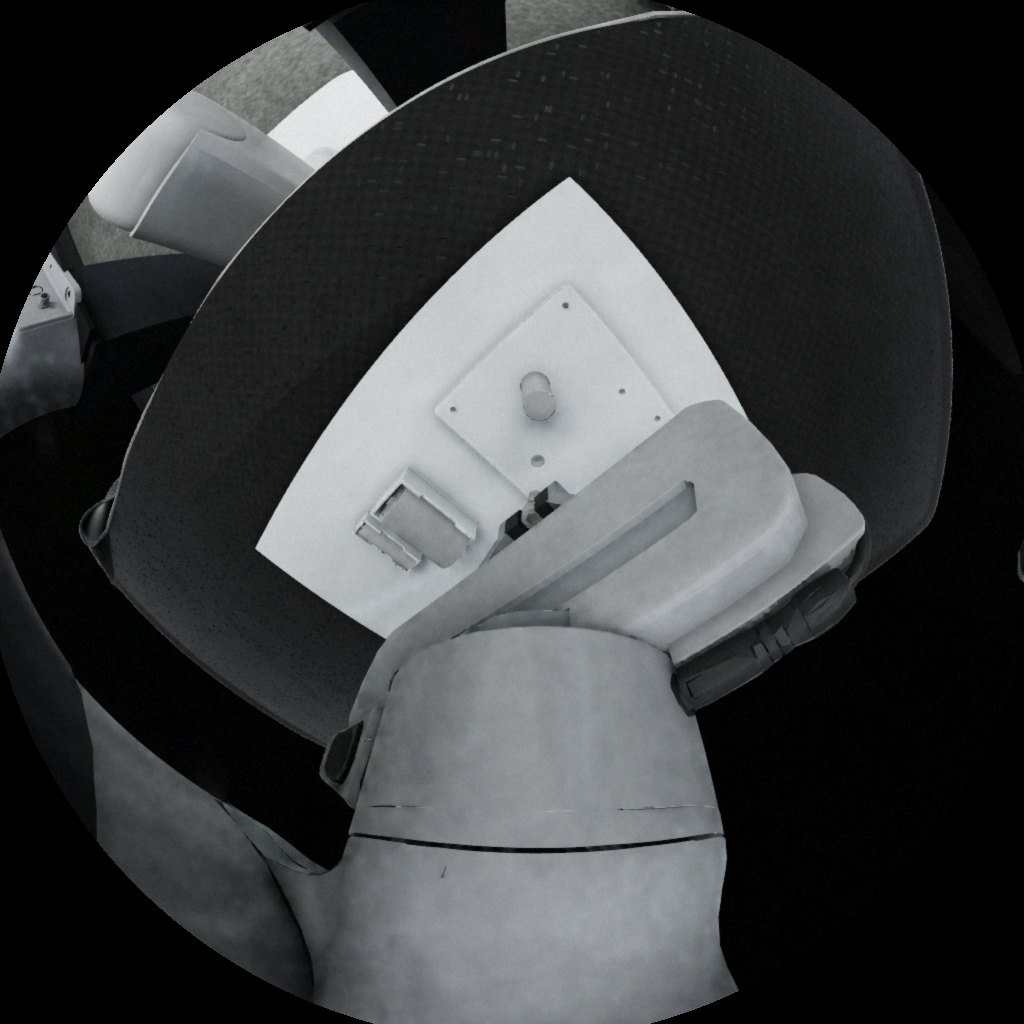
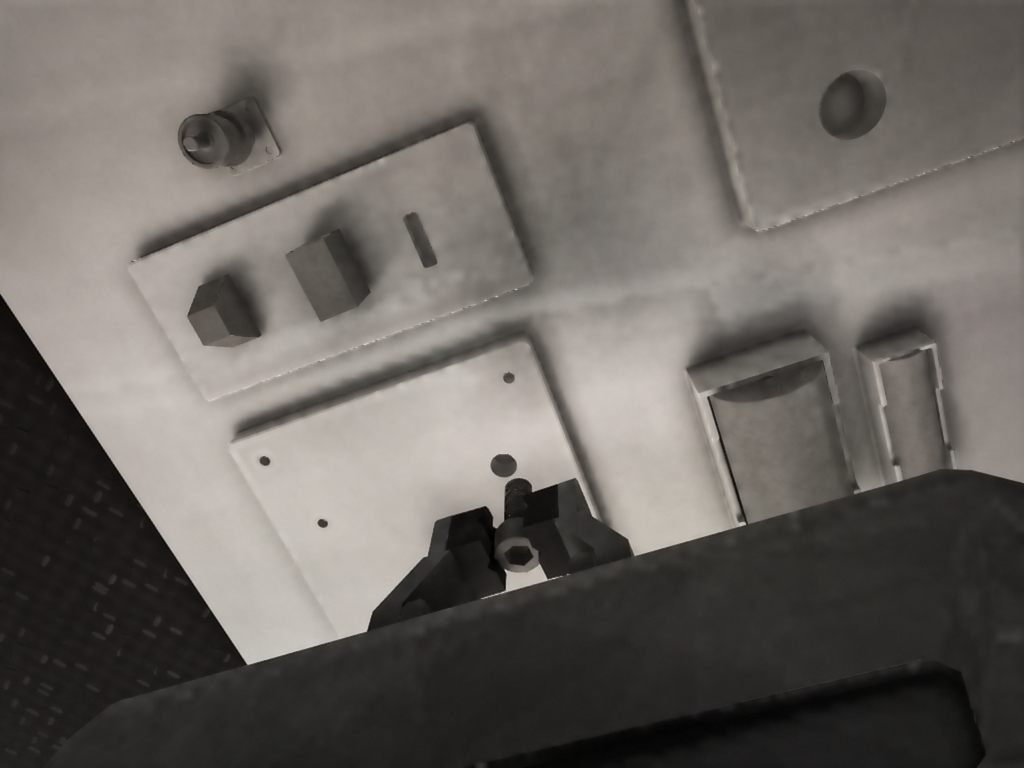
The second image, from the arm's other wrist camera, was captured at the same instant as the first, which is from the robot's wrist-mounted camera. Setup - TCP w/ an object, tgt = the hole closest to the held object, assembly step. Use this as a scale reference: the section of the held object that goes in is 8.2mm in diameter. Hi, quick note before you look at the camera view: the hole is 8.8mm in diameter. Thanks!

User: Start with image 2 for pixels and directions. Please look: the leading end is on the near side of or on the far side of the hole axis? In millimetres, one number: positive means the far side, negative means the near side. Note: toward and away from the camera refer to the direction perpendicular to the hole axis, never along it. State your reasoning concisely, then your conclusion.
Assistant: Image 2: leading end at [518, 488], hole at [503, 465]
Image 1: leading end at [535, 496], hole at [537, 461]
Let g be the gap along the axis, d the offset away from image 2's camera, and s the offset to the right in image 2
s ≈ 5.3 mm
In image 2 it looks 6.0 mm out along the axis: 0.49 g + 0.87 d - 0.02 s = 6.0
In image 1 it looks 20.1 mm out along the axis: 0.43 g - 0.89 d + 0.14 s = 20.1
Solving: g = 27.5 mm, d = -8.5 mm
Answer: -8.5
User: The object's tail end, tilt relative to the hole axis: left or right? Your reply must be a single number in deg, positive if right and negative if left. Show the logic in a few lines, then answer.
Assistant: Leading end at [518, 488]
20 mm back along its center line: [518, 534]
If it were straight, that would be at [515, 526]
The difference has a component of 4.2 px right
At about 3.69 px/mm, that's 4.2 / 3.69 = 1.1 mm
Its tail end leans asin(1.1 / 20) = 3° that way, so its leading end points left
Answer: +3
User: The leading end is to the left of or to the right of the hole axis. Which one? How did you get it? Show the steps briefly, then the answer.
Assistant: Leading end at [518, 488], hole at [503, 465]
Gap along the axis ≈ 27.5 mm
Pushed straight in, it lands at [521, 445]
Its miss has a component of 15.8 px right
Scale that way ≈ 2.98 px/mm
Offset = 15.8 / 2.98 = 5.3 mm
Answer: right
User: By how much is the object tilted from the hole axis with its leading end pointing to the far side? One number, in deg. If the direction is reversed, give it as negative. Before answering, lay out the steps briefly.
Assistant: Leading end at [518, 488]
20 mm back along its center line: [518, 534]
If it were straight, that would be at [515, 526]
The difference has a component of 7.6 px to the far side
At about 3.11 px/mm, that's 7.6 / 3.11 = 2.4 mm
Its tail end leans asin(2.4 / 20) = 7° that way, so its leading end points to the near side
Answer: -7
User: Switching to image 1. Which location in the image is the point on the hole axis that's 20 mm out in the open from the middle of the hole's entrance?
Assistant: [539, 475]
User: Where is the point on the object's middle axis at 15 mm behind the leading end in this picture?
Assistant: [534, 507]
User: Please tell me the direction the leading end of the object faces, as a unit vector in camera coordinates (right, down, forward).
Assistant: [0.10, -0.46, 0.88]
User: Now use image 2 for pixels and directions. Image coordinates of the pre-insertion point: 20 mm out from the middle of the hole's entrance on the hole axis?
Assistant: [499, 497]
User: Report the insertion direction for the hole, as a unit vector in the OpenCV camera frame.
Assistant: [0.05, -0.38, 0.92]
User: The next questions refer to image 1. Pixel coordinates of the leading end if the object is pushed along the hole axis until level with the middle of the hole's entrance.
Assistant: [533, 474]
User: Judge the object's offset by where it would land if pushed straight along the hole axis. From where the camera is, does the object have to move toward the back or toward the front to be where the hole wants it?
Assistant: front
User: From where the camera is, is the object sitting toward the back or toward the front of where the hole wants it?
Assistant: back
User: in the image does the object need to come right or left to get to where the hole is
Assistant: right
